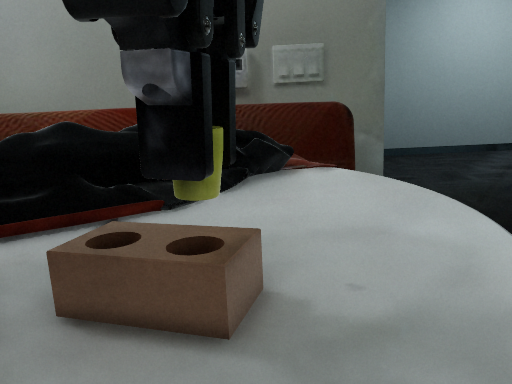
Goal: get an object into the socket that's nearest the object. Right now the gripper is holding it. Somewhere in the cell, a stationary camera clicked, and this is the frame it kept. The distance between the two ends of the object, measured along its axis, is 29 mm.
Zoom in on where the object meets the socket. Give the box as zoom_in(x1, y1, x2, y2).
zoom_in(160, 160, 270, 270)
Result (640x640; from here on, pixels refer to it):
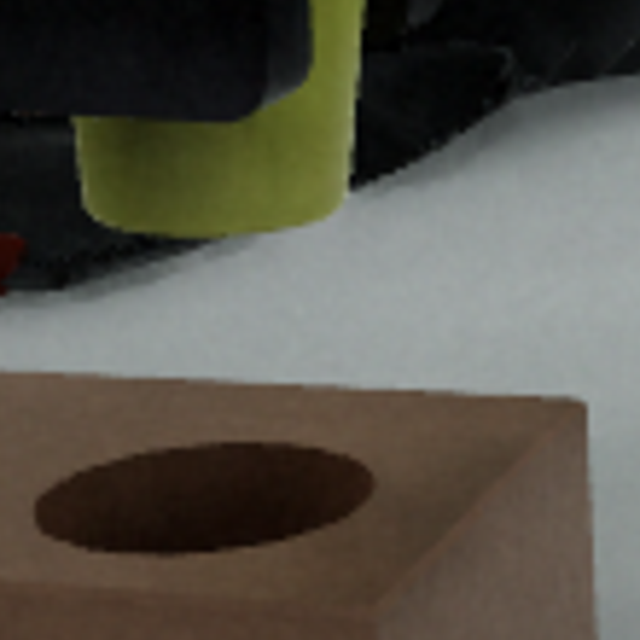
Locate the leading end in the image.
x=215, y=208
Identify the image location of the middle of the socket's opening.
x=205, y=495
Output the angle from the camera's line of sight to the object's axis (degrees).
76
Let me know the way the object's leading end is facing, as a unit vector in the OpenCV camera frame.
[-0.01, 0.97, 0.23]
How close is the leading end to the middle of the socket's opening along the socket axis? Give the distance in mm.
16.4 mm
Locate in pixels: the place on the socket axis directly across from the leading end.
x=184, y=227
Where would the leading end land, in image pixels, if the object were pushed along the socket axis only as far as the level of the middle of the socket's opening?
x=235, y=468
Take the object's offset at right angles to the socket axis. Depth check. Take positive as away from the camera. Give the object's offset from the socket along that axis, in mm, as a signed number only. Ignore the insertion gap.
+4.5
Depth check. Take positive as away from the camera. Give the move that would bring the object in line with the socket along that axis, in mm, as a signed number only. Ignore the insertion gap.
-4.5
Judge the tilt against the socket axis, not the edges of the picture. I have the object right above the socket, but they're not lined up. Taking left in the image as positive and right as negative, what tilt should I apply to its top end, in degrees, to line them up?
3°
